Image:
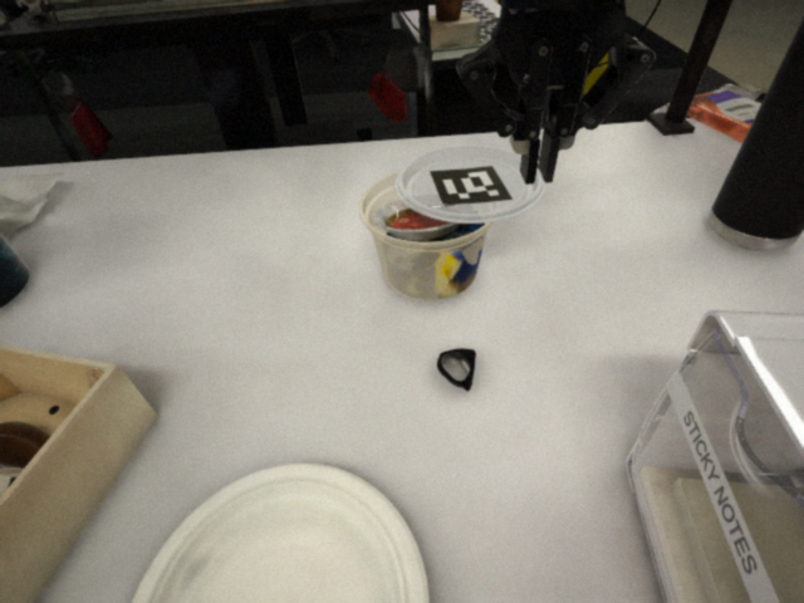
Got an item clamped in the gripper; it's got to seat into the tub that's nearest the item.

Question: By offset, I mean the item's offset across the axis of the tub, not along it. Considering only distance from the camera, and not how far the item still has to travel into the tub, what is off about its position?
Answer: It is too far from the camera

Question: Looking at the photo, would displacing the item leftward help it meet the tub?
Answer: Yes

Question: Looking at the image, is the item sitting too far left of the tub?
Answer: No
